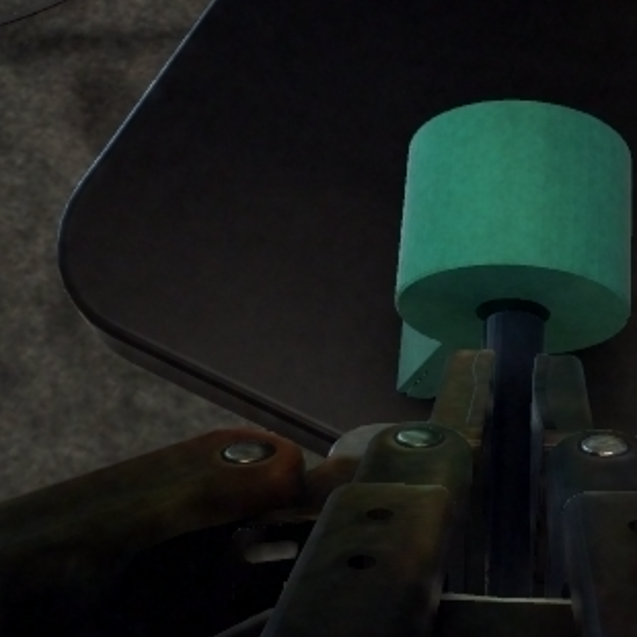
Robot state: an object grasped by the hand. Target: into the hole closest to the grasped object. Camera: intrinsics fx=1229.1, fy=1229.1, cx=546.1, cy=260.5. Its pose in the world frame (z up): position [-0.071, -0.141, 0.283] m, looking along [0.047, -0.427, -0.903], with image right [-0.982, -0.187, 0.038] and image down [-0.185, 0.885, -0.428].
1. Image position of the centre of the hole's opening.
(512, 313)
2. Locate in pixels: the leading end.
(514, 324)
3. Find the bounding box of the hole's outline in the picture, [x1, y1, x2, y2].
[475, 298, 550, 327]
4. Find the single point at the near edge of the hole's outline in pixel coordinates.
(513, 298)
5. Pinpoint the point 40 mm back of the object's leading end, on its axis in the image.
(505, 572)
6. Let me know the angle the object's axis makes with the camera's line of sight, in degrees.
62 degrees
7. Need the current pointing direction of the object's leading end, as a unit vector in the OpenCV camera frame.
[0.02, -0.85, 0.52]
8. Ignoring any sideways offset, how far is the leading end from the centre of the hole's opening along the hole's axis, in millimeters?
2.8 mm
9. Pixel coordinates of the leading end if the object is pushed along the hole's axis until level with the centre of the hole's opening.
(514, 308)
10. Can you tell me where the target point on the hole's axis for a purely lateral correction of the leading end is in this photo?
(512, 329)
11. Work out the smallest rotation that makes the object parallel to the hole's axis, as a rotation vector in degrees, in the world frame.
[-6, -1, -1]
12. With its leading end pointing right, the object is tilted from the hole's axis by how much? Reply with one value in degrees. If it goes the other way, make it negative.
-1
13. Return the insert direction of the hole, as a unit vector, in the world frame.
[0.16, -0.99, 0.00]
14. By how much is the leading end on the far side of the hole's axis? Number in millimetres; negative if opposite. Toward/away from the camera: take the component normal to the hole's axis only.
-2.1
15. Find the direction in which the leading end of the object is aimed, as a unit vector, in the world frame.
[0.17, -0.98, -0.10]
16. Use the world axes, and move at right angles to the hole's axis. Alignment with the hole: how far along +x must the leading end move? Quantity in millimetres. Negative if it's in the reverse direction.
0.3
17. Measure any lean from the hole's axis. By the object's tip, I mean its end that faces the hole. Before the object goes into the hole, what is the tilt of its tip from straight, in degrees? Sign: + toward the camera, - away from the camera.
-6°
